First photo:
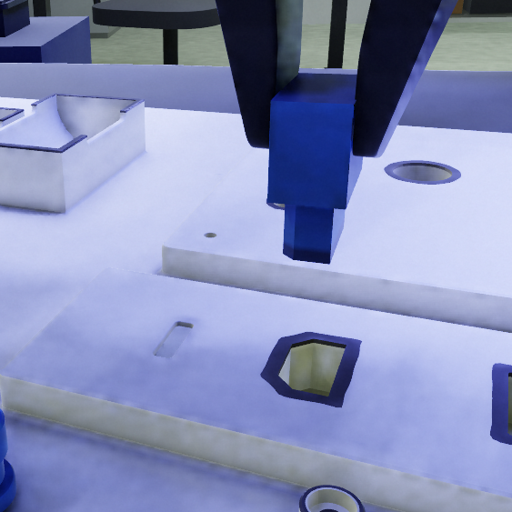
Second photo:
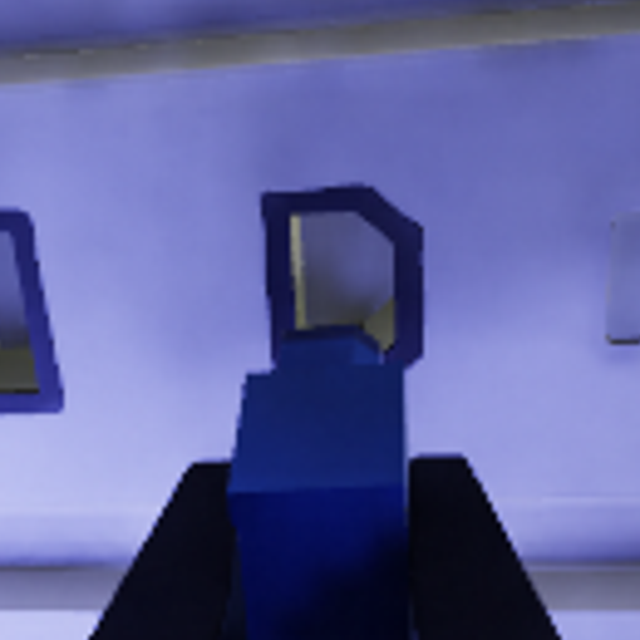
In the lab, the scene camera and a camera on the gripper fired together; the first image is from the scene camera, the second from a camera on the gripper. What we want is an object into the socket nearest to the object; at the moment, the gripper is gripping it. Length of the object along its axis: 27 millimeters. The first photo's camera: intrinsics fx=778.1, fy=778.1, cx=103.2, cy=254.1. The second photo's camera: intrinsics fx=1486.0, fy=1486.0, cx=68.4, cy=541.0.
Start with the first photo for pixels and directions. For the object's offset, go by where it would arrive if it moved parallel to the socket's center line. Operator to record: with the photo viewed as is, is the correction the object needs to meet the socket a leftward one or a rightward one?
Rightward
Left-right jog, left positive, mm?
-1.2 mm
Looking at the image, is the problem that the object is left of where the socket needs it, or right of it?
It's left of it.
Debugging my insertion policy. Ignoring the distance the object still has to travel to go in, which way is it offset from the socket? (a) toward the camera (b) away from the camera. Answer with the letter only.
a
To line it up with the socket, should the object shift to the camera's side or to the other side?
the other side
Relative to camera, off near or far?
Near
